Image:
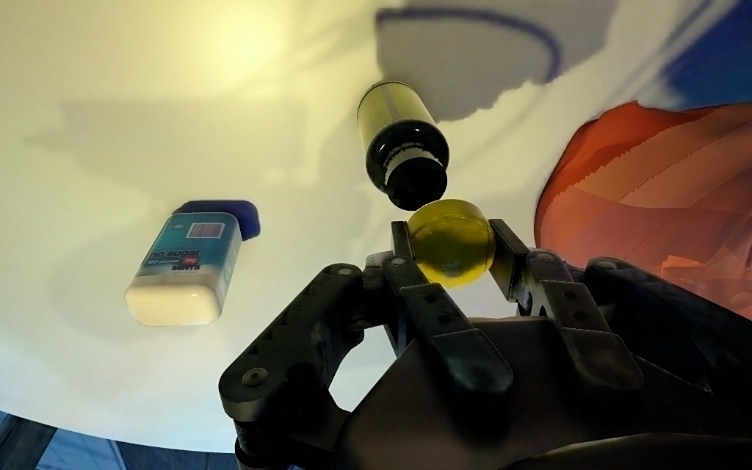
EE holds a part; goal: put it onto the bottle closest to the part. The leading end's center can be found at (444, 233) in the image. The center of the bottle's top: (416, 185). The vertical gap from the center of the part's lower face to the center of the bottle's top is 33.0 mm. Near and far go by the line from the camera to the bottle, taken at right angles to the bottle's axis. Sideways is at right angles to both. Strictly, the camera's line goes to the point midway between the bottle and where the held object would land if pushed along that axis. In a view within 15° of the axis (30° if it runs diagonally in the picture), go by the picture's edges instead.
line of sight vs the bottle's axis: 33 degrees
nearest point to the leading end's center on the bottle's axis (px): (431, 222)
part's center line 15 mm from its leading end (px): (451, 255)
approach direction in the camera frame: [-0.11, -0.61, 0.78]
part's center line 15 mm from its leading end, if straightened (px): (453, 254)
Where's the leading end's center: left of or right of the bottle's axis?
right
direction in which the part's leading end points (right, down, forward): [-0.03, -0.64, 0.77]
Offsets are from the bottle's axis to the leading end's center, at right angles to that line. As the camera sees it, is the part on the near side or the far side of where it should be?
the far side
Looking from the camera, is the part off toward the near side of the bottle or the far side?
Far side
